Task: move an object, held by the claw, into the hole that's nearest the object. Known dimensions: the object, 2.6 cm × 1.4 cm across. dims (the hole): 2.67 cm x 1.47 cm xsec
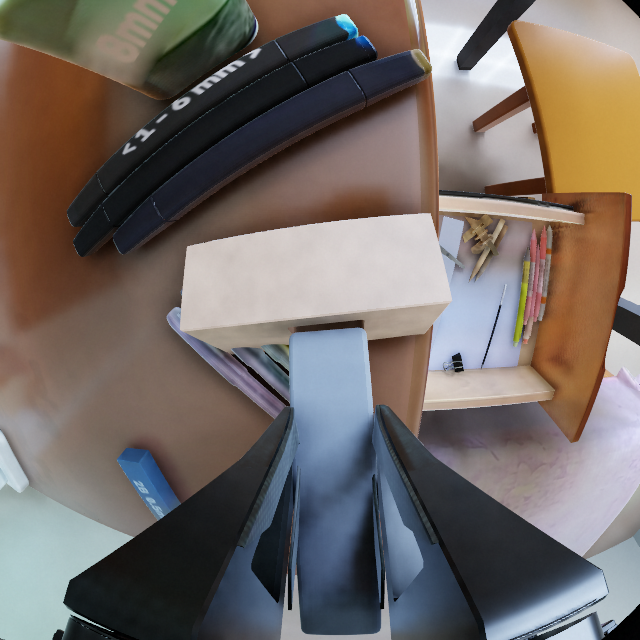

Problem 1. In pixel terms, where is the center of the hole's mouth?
(327, 328)
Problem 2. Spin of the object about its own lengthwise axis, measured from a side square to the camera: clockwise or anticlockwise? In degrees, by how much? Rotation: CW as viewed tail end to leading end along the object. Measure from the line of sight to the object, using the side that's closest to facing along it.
4° anticlockwise
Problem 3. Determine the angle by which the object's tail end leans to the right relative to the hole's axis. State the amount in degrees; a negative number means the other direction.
-2
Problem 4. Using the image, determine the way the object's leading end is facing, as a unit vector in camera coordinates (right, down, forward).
[-0.04, -0.92, 0.38]
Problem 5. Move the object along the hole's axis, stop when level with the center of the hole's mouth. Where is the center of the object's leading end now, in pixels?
(327, 327)
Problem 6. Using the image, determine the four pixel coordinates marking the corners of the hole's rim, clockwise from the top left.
(286, 327), (364, 319), (363, 329), (294, 337)
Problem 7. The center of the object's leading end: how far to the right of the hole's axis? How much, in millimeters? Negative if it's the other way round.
0.2
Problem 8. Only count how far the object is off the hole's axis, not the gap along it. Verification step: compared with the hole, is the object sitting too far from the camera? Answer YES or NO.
NO
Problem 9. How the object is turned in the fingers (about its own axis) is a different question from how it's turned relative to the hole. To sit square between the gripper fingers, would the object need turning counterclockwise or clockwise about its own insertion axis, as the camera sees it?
Clockwise
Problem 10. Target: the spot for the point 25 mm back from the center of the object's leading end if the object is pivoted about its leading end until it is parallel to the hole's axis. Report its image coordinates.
(334, 407)
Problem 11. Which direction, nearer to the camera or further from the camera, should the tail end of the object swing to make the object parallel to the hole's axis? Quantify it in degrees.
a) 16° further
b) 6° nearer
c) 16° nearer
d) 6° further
d
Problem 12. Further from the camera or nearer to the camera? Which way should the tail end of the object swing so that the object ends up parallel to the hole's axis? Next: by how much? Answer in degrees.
6° further
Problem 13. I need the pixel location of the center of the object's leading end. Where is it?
(328, 335)
